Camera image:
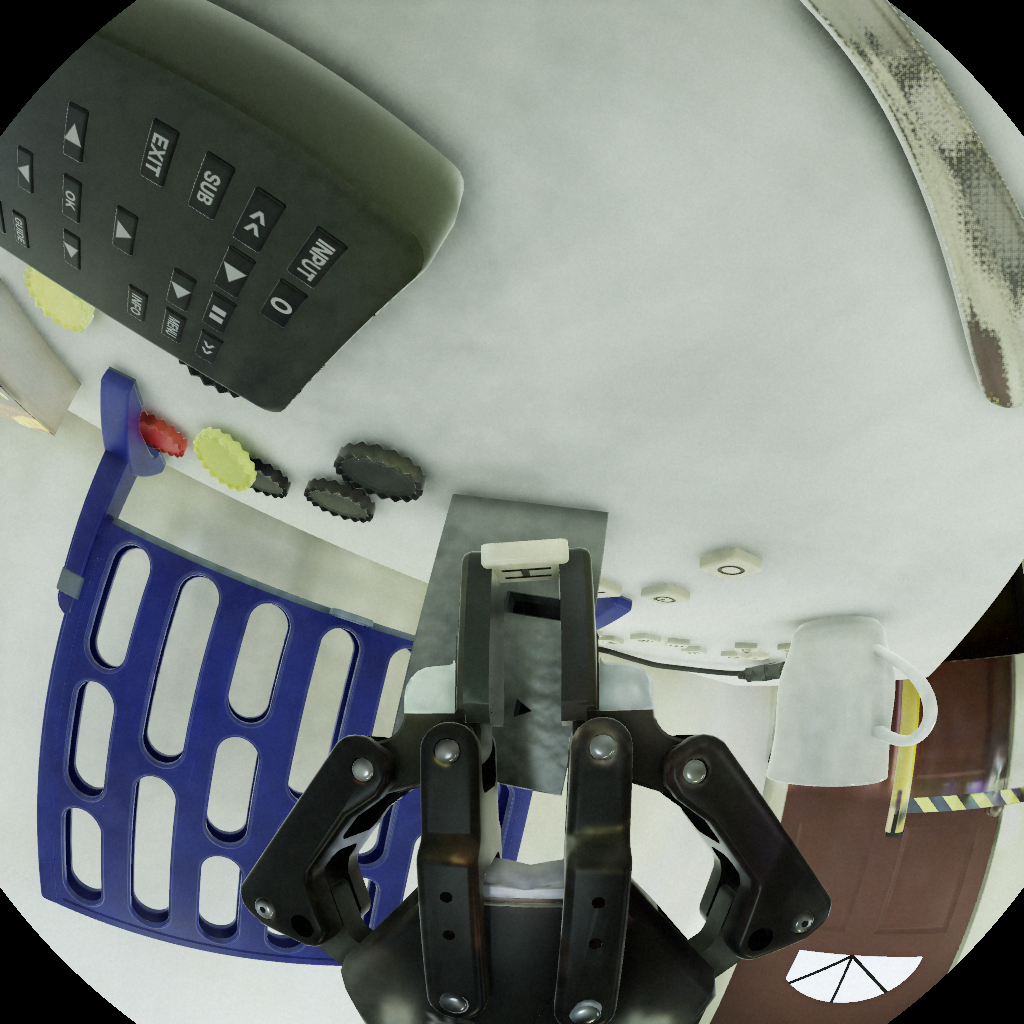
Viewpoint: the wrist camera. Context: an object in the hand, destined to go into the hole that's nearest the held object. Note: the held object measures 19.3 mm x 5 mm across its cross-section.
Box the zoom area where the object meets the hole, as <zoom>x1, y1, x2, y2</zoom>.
<zoom>470, 520, 610, 660</zoom>
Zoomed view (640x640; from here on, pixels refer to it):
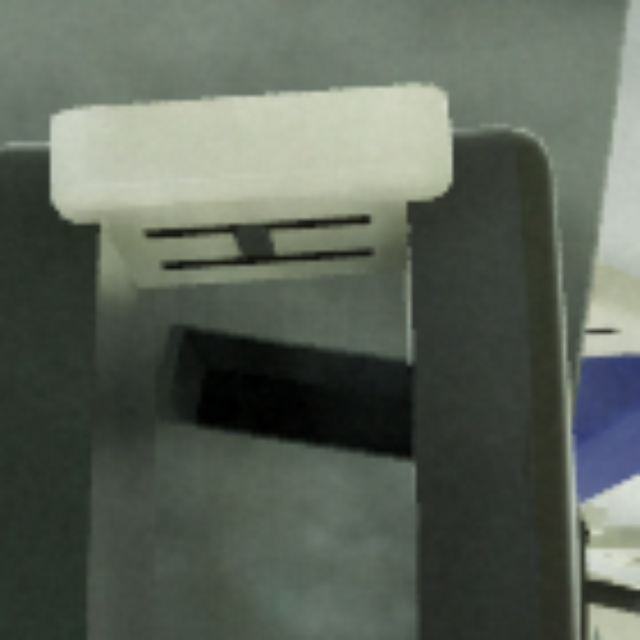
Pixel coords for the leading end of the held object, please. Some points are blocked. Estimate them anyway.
[271, 240]
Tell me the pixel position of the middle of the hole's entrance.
[322, 396]
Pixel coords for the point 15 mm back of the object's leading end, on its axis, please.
[253, 168]
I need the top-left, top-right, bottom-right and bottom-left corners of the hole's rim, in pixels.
[183, 328], [479, 373], [464, 465], [165, 417]
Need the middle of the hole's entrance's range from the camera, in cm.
13.7 cm
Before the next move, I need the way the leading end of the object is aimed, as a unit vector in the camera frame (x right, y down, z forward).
[0.10, 0.37, 0.93]
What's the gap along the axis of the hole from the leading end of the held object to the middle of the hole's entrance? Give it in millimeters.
Can't tell exactly from nearly end-on: about 20 to 35 mm. A side view would help.
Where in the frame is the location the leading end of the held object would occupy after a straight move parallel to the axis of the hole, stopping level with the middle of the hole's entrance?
[311, 353]
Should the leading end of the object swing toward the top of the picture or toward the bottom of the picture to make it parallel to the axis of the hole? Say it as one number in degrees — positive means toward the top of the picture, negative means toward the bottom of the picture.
-3
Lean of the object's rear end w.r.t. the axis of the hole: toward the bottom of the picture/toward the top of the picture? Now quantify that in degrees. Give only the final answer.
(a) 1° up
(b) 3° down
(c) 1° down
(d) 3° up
b
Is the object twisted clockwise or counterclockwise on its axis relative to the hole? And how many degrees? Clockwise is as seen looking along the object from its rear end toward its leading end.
counterclockwise, 13°
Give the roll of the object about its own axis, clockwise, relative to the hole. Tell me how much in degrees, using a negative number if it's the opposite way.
-13
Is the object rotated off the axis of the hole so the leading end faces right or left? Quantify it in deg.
left, 2°
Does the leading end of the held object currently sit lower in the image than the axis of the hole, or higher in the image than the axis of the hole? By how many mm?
higher, 3 mm
